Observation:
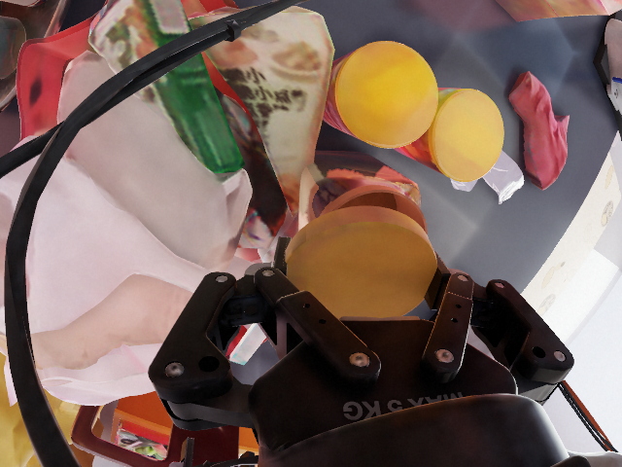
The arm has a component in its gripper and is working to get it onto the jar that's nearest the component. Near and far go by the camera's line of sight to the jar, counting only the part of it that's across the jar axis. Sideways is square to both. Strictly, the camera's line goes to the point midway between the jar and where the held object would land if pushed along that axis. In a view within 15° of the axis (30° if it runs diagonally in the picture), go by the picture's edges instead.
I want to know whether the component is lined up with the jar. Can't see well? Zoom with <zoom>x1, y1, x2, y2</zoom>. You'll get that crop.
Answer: <zoom>200, 177, 490, 467</zoom>
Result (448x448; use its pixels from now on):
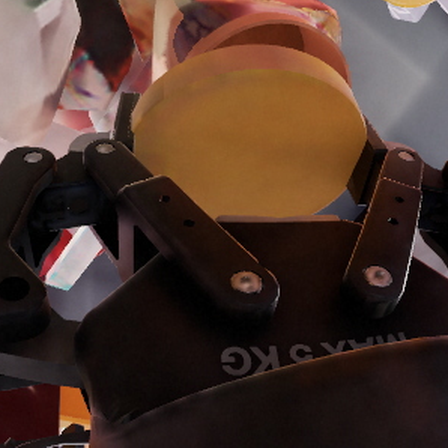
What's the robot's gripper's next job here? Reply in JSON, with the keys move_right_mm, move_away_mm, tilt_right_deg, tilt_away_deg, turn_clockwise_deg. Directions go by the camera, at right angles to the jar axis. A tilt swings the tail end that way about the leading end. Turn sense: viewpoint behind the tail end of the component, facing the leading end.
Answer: {"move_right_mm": 13.5, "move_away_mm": 10.2, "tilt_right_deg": 14, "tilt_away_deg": -6, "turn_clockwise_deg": 0}
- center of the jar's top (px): [268, 109]
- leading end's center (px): [245, 143]
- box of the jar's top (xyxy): [175, 19, 351, 183]
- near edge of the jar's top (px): [225, 34]
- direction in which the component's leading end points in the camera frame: [0.01, -0.62, 0.78]
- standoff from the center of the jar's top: 0.0242 m
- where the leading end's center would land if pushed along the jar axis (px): [227, 108]
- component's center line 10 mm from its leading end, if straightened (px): [253, 160]
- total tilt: 15°
